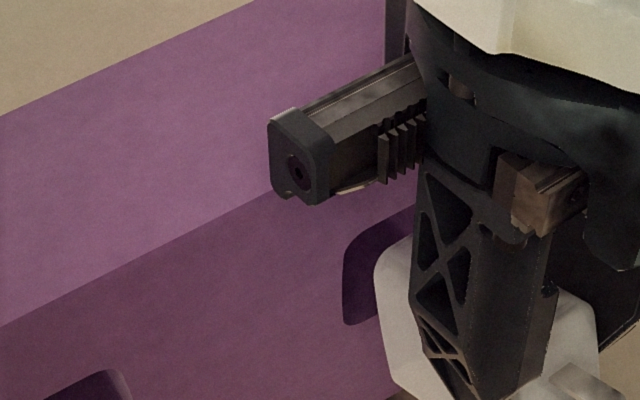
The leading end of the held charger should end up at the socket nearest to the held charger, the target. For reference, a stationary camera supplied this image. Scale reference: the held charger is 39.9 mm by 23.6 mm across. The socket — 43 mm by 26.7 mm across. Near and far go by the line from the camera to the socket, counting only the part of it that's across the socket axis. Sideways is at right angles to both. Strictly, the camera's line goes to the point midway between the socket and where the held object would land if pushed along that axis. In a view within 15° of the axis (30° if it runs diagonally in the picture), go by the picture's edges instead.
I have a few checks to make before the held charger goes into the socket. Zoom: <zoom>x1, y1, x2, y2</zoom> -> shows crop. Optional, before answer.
<zoom>270, 70, 600, 400</zoom>
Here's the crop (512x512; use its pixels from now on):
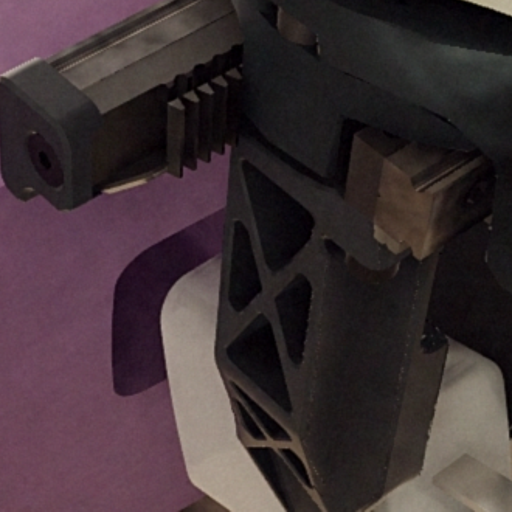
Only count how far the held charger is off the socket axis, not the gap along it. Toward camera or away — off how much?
4 mm away from the camera.
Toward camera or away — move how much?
4 mm toward the camera.
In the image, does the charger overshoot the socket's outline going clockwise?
Yes.
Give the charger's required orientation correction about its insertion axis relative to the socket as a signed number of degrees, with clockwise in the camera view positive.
-6°
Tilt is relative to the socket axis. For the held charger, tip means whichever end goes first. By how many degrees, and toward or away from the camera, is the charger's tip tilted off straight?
20 degrees, away from the camera.
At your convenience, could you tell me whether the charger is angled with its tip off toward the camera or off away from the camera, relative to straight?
Away
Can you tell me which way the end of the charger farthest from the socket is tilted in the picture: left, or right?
Right
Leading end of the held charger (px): (230, 362)
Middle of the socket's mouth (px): (187, 301)
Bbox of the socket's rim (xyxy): [111, 199, 264, 395]
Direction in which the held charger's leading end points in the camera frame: [-0.60, -0.36, 0.72]
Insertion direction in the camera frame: [-0.52, -0.71, 0.48]
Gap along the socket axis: 10 mm
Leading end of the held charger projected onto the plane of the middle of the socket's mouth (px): (192, 311)
